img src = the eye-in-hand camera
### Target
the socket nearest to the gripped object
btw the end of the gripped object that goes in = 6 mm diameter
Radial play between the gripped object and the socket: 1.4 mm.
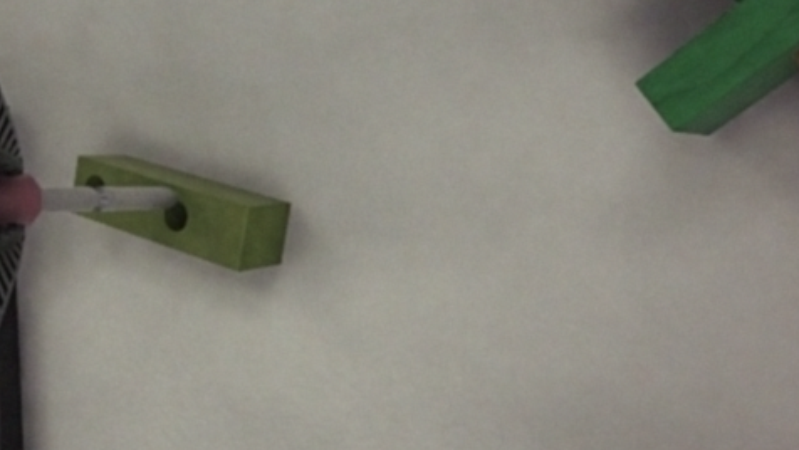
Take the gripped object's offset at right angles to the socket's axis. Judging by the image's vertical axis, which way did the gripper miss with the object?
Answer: Up
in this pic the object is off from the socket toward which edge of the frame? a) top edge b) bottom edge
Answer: a
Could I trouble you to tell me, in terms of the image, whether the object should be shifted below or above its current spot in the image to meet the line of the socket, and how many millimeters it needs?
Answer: Below, 5.0 mm
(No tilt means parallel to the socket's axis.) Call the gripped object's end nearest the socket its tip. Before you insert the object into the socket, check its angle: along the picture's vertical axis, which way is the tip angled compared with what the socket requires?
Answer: Down
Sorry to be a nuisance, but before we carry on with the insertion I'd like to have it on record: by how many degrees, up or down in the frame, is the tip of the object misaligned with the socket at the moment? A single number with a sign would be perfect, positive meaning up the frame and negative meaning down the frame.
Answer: -2°
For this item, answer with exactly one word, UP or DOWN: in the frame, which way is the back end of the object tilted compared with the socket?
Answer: UP
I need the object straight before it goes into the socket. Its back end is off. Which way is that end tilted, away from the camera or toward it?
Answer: Toward the camera.
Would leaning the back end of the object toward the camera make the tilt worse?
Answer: Yes
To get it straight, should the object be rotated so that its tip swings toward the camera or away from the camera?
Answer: Toward the camera
